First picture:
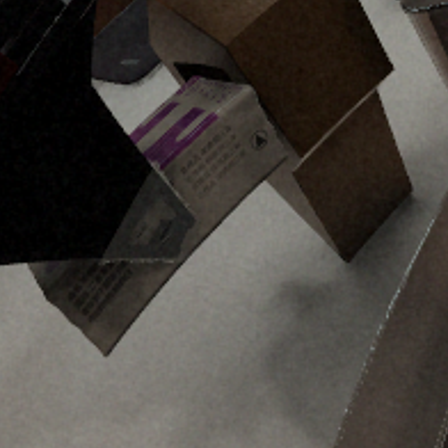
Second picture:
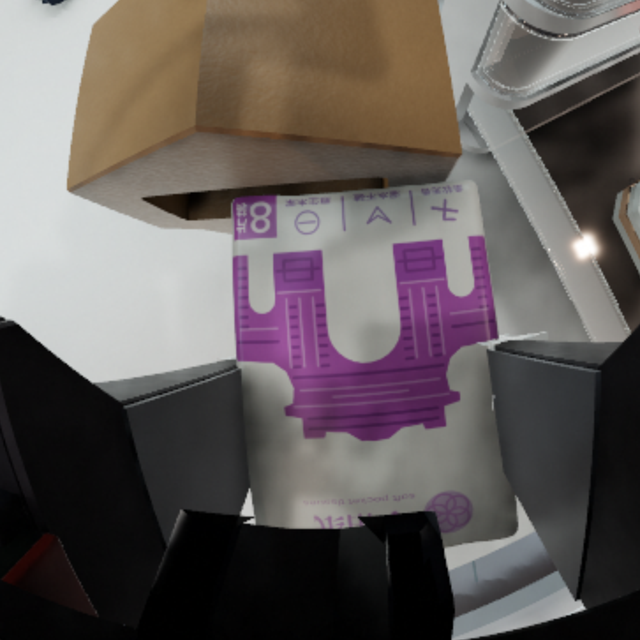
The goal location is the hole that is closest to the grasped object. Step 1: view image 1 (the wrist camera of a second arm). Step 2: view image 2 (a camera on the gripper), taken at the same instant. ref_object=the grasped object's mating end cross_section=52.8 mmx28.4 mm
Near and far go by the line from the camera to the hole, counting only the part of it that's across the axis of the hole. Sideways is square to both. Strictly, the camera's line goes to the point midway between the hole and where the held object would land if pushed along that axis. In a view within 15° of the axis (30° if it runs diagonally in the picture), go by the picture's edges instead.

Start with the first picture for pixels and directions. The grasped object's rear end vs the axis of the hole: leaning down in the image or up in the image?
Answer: up
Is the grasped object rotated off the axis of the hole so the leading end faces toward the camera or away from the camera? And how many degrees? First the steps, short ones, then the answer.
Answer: If it were straight, the grasped object would be seen about 78° from end-on
It's seen about 75° from end-on
Its rear end leans 78 - 75 = 3° toward the camera, so its leading end points away from the camera
Answer: 3 degrees away
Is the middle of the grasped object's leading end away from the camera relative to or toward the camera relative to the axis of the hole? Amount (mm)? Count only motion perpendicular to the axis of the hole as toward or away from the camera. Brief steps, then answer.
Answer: The first picture: leading end at (239, 111), hole at (216, 95)
The second picture: leading end at (355, 204), hole at (270, 202)
Let g be the gap along the axis, d the offset away from the first picture's camera, and s the offset downward in the first picture
s ≈ 9.7 mm
In the first picture it looks -2.1 mm out along the axis: 0.98 g + 0.21 d = -2.1
In the second picture it looks 19.5 mm across the axis (right is positive): -0.84 d + 0.54 s = 19.5
Solving: g = 1.5 mm, d = -17.0 mm
Answer: 17.0 mm toward
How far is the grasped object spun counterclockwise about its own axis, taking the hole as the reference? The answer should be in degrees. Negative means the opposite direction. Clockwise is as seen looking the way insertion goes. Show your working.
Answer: Across its leading end, its midline runs from (221, 76) to (258, 143)
Matched to the hole, that would run from (220, 76) to (258, 143)
So it's rolled about 0°
Answer: 0
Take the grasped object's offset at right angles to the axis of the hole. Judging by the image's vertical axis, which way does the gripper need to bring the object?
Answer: Up
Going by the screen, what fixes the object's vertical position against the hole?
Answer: Bring it higher
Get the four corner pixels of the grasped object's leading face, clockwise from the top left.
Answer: (193, 73), (253, 82), (293, 155), (228, 134)
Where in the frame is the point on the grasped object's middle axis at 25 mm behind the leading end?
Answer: (177, 168)
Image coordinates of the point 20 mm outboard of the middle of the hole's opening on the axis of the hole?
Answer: (172, 142)
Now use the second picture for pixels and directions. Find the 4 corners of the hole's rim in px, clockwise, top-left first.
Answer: (134, 197), (389, 175), (386, 205), (187, 221)
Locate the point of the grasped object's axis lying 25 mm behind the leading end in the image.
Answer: (364, 313)
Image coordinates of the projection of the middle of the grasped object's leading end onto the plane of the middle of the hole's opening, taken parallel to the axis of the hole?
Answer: (354, 198)
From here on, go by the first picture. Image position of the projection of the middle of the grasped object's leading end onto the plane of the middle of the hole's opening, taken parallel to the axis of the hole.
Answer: (243, 107)
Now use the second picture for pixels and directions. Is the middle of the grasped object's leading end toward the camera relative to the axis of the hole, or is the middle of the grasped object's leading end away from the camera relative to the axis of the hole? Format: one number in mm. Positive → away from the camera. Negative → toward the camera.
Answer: +1.0
